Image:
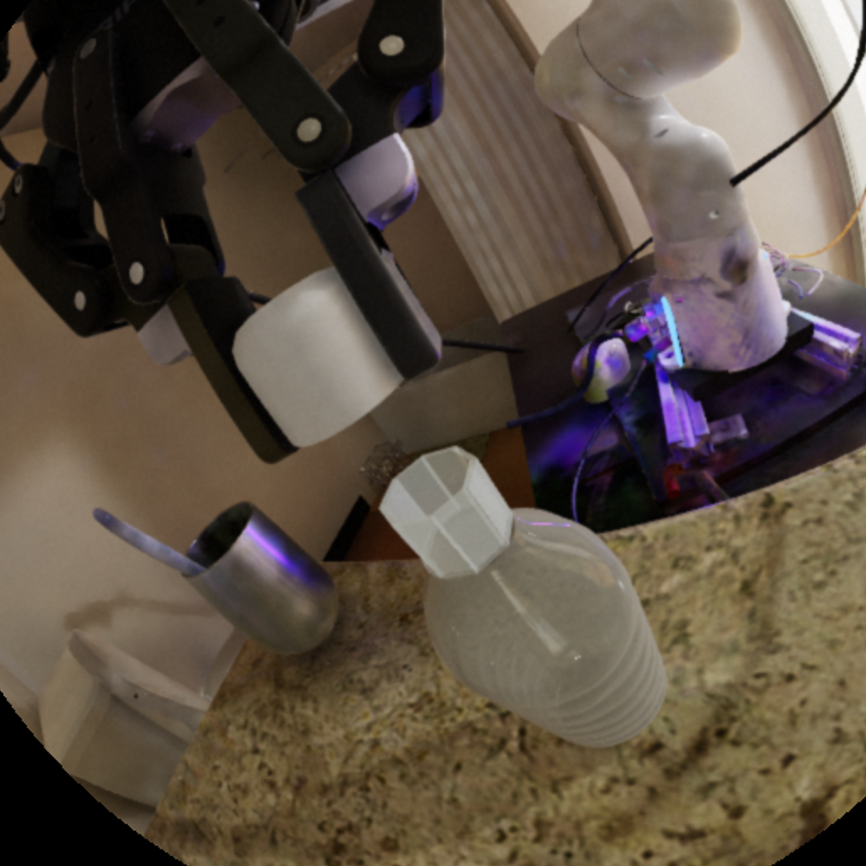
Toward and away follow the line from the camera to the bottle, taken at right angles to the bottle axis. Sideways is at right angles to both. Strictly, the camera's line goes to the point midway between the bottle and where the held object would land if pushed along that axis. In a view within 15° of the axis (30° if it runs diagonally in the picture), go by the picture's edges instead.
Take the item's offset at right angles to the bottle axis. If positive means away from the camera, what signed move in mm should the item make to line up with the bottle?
-4.2 mm
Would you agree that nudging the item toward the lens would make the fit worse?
No
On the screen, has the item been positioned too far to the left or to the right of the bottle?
It has been positioned too far to the left.
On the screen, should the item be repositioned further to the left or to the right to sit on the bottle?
It should be repositioned further to the right.
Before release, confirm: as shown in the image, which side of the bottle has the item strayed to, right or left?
Left
